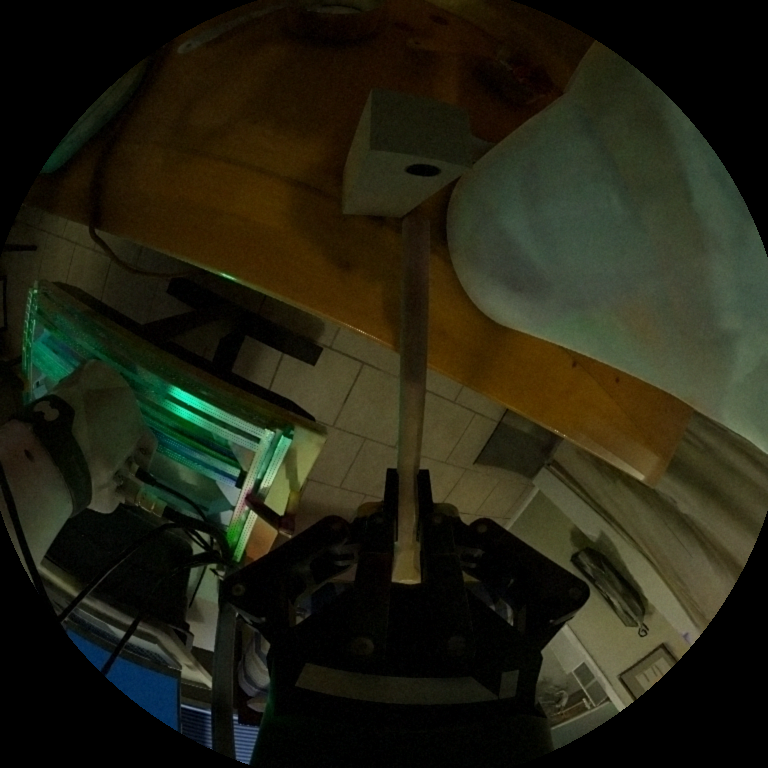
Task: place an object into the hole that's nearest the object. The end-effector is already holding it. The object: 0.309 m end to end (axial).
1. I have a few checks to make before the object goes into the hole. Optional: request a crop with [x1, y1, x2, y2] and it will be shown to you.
[330, 90, 520, 280]
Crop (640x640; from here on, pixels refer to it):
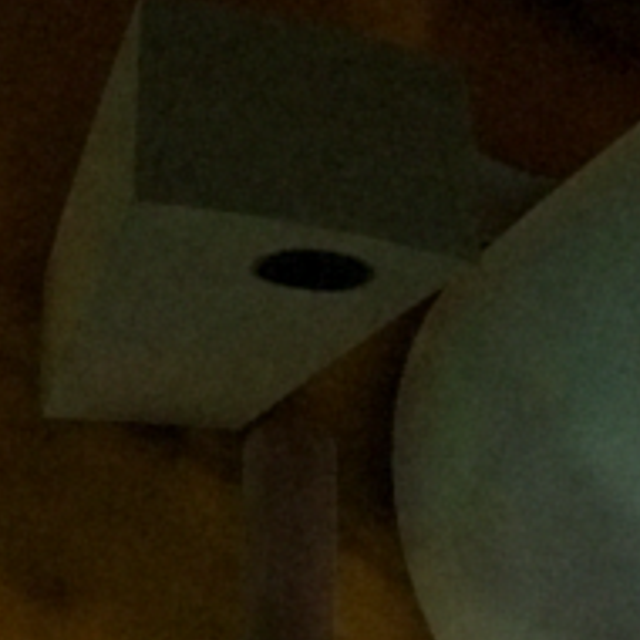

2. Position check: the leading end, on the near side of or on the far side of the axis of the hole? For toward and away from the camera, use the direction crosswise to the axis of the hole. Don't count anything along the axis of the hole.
near side

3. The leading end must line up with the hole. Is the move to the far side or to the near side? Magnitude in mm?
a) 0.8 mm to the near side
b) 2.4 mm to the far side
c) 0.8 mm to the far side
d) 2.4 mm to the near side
b
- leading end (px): x=290, y=425
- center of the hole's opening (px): x=313, y=271
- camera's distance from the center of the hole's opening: 13.6 cm
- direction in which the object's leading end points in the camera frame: [0.00, -0.95, -0.32]
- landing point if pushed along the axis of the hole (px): x=290, y=264
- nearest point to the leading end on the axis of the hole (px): x=313, y=431
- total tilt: 1 degree
